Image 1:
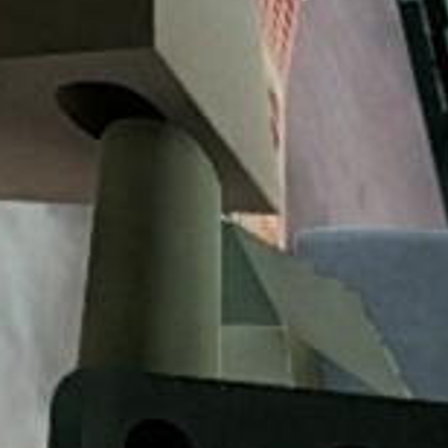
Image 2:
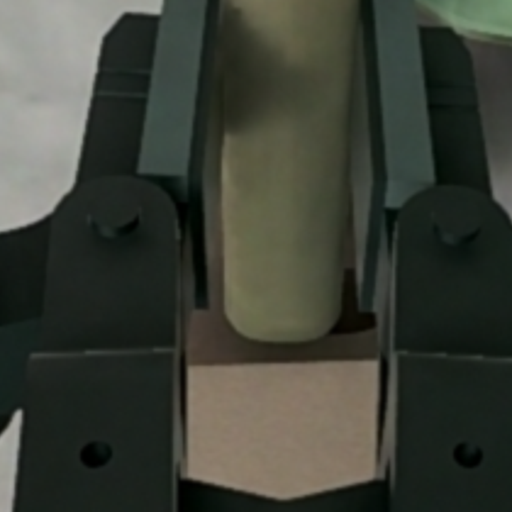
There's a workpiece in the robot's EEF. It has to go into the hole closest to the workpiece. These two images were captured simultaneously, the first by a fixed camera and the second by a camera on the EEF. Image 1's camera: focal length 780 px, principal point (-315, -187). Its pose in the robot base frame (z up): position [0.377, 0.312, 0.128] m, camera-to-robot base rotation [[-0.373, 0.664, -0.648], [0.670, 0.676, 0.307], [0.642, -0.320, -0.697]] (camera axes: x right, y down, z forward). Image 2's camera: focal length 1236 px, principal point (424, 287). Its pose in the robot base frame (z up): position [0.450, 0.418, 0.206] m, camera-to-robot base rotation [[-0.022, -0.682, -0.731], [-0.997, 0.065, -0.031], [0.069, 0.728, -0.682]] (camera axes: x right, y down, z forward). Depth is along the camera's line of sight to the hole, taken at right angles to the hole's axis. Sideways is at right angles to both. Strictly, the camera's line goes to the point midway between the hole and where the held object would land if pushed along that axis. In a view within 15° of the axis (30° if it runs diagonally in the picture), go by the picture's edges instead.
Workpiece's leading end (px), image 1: (159, 152)
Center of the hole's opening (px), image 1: (112, 115)
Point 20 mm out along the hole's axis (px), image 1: (110, 246)
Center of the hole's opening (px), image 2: (336, 301)
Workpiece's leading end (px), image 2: (282, 312)
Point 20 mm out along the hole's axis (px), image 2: (326, 210)
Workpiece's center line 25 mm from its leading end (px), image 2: (285, 194)
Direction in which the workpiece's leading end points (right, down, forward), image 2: [-0.10, 0.69, 0.72]
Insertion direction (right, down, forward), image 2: [0.02, 0.68, 0.73]
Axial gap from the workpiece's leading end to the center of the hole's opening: 1.4 mm
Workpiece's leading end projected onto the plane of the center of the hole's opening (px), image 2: (283, 318)
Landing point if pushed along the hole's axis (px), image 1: (159, 144)
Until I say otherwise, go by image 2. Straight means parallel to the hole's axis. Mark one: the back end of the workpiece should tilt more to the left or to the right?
left
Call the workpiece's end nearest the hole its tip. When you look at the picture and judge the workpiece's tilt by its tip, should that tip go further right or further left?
The tip should go further right.
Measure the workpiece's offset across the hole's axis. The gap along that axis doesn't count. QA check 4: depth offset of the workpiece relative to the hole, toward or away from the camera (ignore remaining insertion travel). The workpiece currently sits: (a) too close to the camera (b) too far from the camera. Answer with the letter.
a
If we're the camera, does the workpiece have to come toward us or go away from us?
away from us
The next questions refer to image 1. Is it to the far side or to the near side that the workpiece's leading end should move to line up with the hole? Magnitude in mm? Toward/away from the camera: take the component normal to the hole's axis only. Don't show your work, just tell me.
6.4 mm to the near side
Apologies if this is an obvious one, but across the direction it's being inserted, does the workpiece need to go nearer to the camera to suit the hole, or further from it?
nearer
